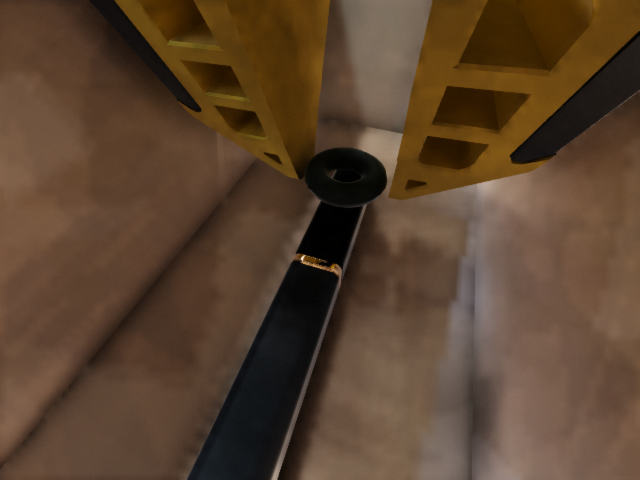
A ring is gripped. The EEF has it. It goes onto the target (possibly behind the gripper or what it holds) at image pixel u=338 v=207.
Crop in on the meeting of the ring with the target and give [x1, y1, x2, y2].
[250, 60, 490, 300]
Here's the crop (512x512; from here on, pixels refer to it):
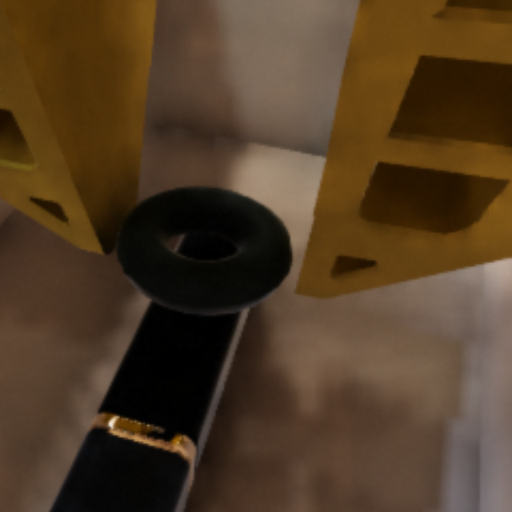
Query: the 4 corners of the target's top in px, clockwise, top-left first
(189, 217), (263, 232), (186, 452), (89, 423)
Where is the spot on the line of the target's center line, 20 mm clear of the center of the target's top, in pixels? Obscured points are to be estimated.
(193, 201)
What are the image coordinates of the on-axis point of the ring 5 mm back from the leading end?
(204, 235)
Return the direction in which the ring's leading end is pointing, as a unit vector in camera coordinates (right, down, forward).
[-0.01, 0.65, 0.76]
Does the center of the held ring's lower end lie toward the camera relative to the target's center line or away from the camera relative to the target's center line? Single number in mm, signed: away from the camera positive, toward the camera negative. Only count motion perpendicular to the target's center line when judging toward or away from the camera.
6.7
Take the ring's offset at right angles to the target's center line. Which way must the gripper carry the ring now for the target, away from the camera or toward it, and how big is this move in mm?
Toward the camera, 6.7 mm.
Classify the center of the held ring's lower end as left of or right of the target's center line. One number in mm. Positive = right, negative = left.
1.5
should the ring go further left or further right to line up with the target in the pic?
further left
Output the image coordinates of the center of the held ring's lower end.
(201, 263)
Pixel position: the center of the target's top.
(188, 314)
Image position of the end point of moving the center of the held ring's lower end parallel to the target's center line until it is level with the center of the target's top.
(199, 284)
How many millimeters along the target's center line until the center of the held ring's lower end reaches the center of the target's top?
4.3 mm
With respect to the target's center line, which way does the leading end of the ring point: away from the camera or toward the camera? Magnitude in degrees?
5° toward
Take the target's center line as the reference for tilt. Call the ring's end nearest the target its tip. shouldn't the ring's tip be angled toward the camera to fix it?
no
